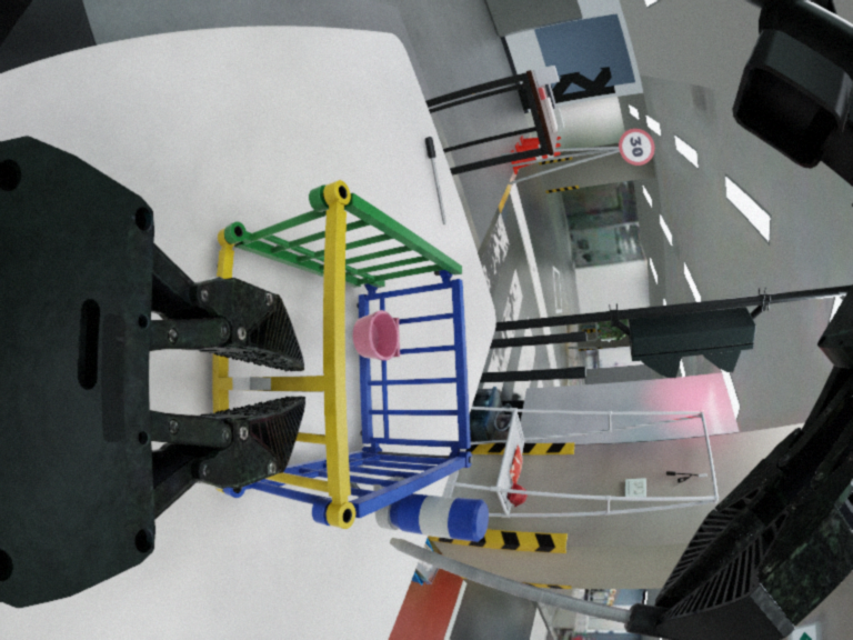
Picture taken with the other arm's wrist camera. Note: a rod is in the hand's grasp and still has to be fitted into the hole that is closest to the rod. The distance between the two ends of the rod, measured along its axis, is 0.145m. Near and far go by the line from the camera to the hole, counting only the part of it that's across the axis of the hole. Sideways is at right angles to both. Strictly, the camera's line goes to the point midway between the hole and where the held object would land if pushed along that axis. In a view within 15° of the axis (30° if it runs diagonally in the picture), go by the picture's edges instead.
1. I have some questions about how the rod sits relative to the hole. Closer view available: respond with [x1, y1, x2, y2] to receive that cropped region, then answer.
[320, 430, 490, 600]
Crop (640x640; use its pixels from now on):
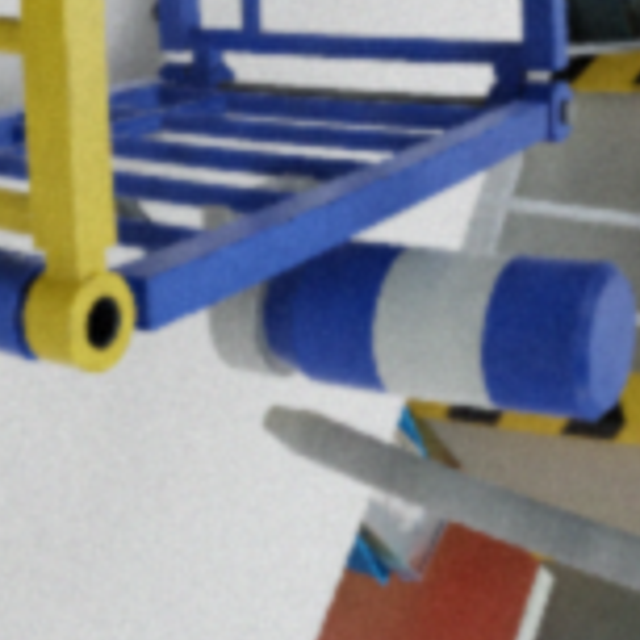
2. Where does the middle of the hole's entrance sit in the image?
(103, 322)
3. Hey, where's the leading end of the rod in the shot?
(270, 417)
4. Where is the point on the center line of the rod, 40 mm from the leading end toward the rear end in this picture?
(567, 537)
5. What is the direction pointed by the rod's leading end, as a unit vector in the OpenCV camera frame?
[-0.87, -0.14, 0.47]
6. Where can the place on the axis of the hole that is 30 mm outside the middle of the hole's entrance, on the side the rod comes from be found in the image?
(302, 360)
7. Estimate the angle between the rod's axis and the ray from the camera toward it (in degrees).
66 degrees
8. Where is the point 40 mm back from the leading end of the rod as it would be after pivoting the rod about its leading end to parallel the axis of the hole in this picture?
(578, 465)
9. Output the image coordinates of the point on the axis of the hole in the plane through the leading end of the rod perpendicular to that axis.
(264, 353)
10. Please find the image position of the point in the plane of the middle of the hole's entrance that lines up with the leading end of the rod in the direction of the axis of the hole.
(111, 383)
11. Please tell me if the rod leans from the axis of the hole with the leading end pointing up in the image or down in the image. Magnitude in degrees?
Up, 13 degrees
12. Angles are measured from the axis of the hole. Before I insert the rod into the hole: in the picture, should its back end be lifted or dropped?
Lifted
